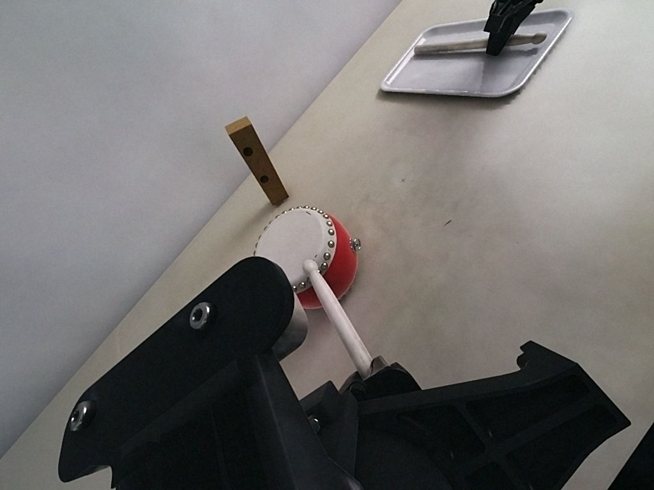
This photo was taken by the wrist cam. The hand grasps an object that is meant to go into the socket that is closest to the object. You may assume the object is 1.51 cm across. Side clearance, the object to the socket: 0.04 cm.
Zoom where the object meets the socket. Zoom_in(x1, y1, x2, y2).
zoom_in(150, 130, 380, 360)
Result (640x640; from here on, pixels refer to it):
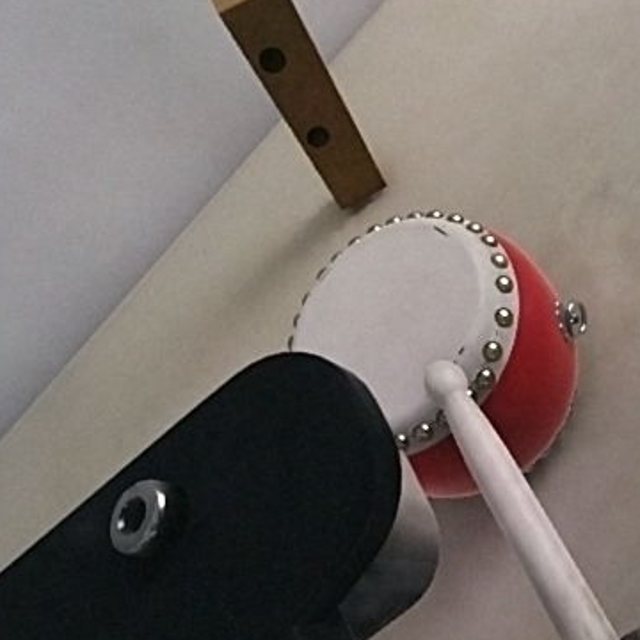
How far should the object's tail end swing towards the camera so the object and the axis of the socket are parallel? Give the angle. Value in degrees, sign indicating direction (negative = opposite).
5
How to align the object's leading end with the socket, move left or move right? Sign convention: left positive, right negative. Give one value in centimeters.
0.00
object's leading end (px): (434, 364)
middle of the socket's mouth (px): (272, 60)
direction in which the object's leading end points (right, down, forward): [-0.48, -0.72, 0.50]
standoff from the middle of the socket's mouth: 25.61 cm
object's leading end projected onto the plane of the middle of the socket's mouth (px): (272, 60)
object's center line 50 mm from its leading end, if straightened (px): (496, 479)
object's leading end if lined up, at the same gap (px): (434, 364)
